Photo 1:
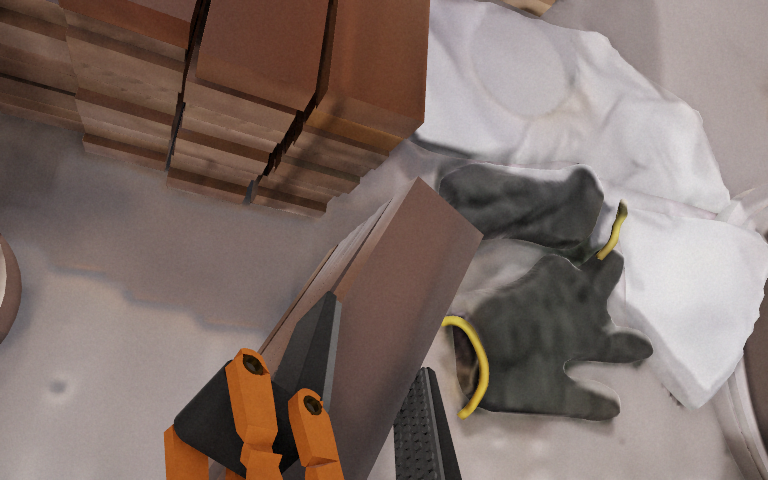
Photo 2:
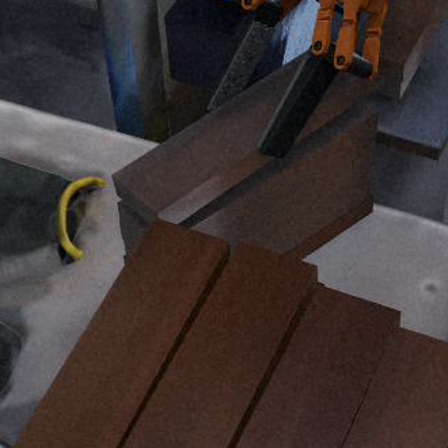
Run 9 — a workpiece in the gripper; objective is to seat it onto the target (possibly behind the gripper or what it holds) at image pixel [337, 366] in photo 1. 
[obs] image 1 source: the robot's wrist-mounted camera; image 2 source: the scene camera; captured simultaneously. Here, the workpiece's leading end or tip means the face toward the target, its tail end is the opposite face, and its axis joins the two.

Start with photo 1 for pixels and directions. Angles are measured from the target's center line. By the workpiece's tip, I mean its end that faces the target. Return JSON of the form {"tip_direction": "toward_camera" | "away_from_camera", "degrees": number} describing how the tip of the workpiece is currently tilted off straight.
{"tip_direction": "toward_camera", "degrees": 5}

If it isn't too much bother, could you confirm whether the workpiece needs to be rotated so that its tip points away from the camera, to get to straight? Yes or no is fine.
Yes
